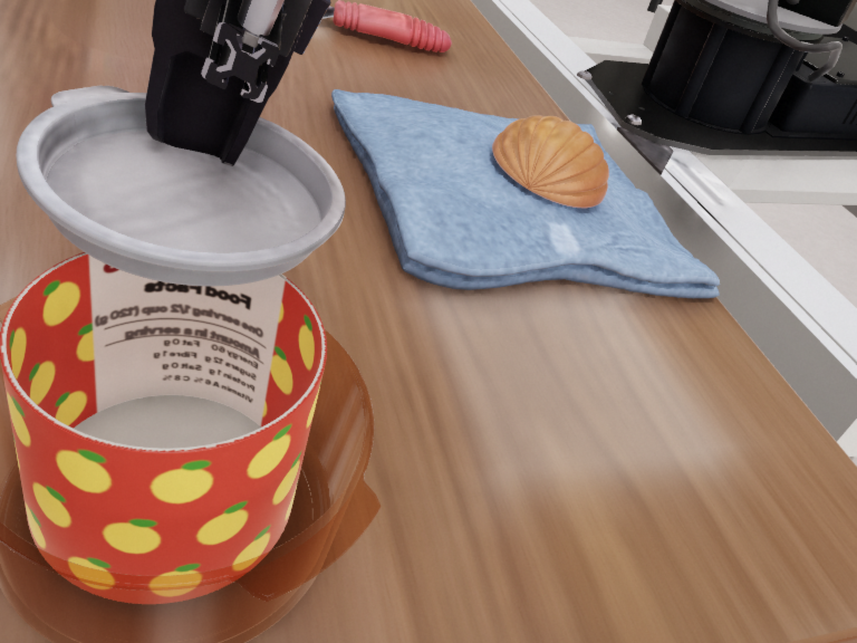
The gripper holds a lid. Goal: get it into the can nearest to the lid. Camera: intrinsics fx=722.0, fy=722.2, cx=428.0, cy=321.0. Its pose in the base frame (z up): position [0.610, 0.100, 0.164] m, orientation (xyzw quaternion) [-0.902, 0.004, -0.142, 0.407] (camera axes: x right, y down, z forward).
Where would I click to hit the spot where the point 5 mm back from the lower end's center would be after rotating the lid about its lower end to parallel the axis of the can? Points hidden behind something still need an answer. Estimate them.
[192, 184]
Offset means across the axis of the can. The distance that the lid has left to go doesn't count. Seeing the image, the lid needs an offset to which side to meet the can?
The left
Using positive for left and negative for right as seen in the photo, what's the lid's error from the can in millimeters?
-1.9 mm
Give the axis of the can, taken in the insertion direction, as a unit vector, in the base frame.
[0.00, 0.00, -1.00]
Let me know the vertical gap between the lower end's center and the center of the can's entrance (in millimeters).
10.9 mm
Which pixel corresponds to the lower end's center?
[191, 203]
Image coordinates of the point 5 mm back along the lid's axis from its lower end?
[194, 184]
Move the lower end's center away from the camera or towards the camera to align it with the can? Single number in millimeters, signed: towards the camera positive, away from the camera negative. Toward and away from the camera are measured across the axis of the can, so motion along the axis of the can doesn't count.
30.0
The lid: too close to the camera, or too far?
Too far
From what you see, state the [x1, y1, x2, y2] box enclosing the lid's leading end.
[41, 135, 322, 287]
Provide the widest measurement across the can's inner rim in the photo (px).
317 px
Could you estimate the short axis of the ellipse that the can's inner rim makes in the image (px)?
206 px
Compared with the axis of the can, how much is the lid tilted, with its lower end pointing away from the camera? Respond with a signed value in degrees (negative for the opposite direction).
-0.4
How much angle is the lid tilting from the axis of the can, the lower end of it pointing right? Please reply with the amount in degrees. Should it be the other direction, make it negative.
-3.2
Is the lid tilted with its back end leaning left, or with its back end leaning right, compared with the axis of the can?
right
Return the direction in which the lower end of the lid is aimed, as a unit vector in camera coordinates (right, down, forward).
[-0.30, 0.74, 0.60]
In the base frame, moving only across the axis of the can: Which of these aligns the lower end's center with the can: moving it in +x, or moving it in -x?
+x
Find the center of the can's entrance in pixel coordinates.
[175, 330]
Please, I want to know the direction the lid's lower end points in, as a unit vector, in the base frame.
[-0.05, -0.01, -1.00]
